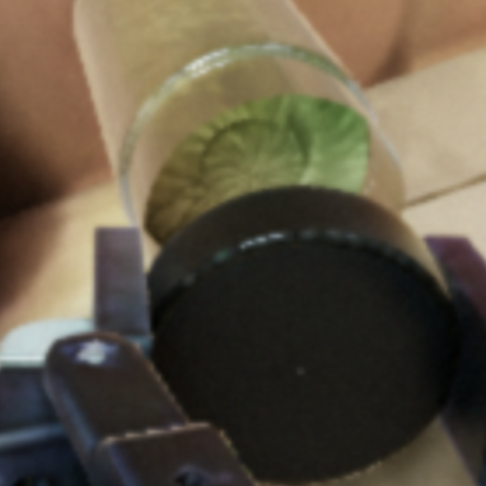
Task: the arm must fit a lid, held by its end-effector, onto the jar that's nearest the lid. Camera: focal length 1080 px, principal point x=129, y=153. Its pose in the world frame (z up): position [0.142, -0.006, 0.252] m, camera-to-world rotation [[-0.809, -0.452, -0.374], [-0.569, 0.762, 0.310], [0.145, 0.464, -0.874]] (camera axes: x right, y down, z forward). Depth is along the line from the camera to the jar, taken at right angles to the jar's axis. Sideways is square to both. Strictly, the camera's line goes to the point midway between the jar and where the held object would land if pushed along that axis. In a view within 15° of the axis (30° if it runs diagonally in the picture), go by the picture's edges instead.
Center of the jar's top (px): x=254, y=175
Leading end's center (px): x=287, y=315
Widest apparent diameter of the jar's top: 234 px
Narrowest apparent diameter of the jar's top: 196 px
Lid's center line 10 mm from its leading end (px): x=298, y=359
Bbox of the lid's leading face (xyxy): [135, 184, 440, 430]
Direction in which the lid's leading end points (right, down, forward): [-0.02, -0.48, 0.88]
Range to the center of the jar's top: 17.4 cm
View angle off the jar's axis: 33 degrees
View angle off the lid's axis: 38 degrees
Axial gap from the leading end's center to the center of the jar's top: 21 mm
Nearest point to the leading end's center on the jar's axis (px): x=291, y=247
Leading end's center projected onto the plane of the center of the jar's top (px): x=252, y=238
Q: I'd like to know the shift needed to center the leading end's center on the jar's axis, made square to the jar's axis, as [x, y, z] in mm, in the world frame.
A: [7.2, -9.7, 0.0]
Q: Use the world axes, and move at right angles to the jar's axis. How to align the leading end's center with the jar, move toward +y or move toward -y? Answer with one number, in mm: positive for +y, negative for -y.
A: -10
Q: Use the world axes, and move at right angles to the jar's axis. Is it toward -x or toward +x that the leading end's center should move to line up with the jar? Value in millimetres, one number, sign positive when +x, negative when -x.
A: +7
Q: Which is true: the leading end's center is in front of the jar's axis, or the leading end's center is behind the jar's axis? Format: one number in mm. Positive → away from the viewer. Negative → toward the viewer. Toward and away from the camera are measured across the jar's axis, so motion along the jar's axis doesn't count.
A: +11
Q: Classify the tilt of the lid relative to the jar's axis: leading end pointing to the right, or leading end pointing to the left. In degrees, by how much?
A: Right, 7 degrees
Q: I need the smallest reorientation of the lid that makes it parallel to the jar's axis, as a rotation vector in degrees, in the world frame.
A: [5, -6, 0]
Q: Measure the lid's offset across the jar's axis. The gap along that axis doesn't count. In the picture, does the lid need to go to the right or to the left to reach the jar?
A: It needs to go to the right.
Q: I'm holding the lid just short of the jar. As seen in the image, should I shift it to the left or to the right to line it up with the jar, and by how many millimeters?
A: To the right, 5 mm
